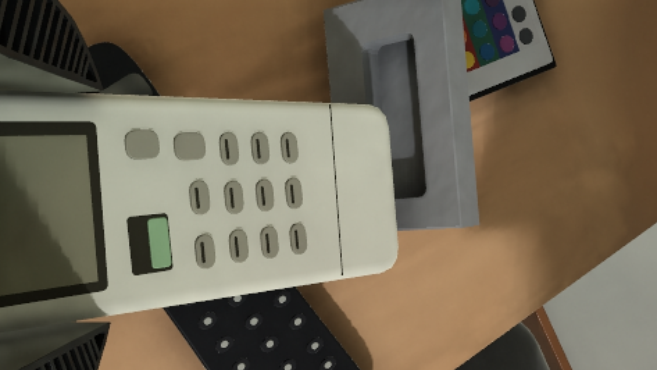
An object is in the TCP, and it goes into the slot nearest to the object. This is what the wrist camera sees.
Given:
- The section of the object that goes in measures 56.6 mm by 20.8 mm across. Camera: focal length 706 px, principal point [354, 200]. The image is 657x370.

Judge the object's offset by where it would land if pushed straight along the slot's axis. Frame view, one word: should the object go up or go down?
up
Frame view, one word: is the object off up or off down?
down
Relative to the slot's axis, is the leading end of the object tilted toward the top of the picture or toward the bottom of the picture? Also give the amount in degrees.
1 degree up
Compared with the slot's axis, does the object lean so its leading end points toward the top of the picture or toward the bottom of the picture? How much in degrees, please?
1 degree up
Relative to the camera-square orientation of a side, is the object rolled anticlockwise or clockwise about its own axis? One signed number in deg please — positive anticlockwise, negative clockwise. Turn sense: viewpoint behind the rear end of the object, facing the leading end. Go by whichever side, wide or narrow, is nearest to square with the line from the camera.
2
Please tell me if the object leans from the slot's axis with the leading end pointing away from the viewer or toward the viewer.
toward
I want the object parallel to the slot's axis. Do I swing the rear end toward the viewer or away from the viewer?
toward
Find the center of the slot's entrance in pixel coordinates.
[393, 118]
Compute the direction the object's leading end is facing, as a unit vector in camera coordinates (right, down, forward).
[0.76, -0.06, 0.64]
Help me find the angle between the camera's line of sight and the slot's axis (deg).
33
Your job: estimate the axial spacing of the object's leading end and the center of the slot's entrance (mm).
10.7
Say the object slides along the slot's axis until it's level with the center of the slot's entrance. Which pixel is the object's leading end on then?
[393, 187]
